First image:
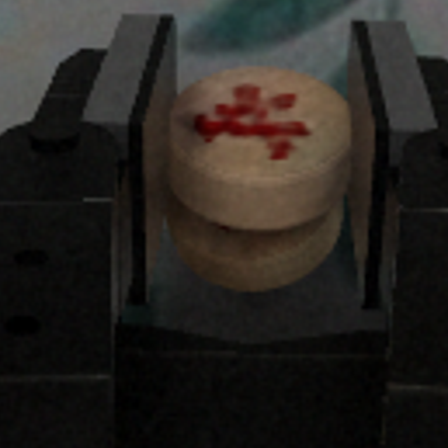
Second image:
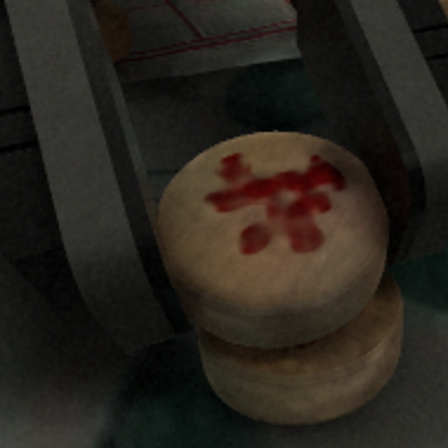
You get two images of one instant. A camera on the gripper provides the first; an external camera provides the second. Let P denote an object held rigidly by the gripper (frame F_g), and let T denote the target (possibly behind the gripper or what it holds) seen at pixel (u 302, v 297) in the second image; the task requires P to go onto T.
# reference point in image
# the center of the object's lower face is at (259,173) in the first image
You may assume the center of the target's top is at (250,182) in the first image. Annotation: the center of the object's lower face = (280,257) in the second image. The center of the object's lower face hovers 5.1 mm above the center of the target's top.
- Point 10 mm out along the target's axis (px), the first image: (242,139)
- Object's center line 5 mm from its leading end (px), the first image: (260,143)
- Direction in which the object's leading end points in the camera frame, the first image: [0.01, 0.83, 0.56]
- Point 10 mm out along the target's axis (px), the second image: (298,231)
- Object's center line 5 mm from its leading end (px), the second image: (277,232)
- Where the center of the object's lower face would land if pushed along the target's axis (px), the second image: (283,289)
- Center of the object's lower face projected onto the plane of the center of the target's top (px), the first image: (262,195)

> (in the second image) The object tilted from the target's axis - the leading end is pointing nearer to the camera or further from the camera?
Further

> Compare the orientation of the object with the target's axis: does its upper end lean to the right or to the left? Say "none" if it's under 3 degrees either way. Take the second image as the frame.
none

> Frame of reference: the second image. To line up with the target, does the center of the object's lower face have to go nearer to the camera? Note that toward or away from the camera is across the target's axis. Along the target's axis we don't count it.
Yes
